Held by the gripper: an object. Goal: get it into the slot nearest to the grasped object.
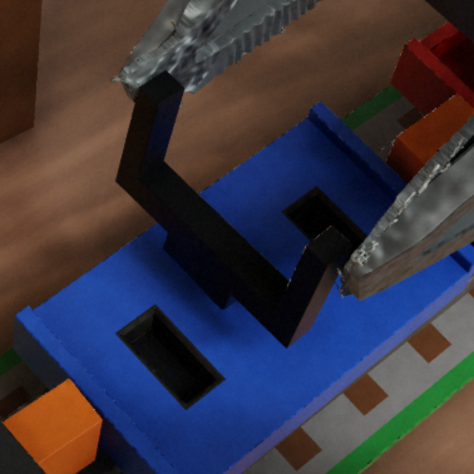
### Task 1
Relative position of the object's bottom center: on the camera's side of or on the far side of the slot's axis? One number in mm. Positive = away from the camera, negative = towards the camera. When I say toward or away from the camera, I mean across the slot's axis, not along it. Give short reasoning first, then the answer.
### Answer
Bottom at (203, 275), slot at (170, 356)
Gap along the axis ≈ 10.8 mm
Pushed straight in, it lands at (197, 297)
Its miss has a component of 63.4 px away from the camera
Scale that way ≈ 3.94 px/mm
Offset = 63.4 / 3.94 = 16.1 mm
Answer: 16.1

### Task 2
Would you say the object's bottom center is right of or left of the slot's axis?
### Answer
right

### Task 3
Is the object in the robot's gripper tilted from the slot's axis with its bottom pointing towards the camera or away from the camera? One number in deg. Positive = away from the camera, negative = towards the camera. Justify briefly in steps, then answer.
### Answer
If it were straight, the object would be seen about 30° from end-on
It's seen about 33° from end-on
Its upper end leans 33 - 30 = 3° away from the camera, so its bottom points towards the camera
Answer: -3

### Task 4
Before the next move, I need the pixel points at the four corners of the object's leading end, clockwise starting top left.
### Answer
(161, 254), (185, 237), (245, 295), (222, 313)

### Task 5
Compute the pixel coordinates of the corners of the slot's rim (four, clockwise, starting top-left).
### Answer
(121, 334), (154, 309), (218, 378), (186, 404)

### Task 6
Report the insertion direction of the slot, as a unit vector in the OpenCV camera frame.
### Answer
[-0.14, 0.52, 0.85]

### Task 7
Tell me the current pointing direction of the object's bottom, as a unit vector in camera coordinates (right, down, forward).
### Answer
[-0.20, 0.55, 0.81]

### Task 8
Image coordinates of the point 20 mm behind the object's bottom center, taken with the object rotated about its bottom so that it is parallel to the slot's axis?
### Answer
(215, 229)
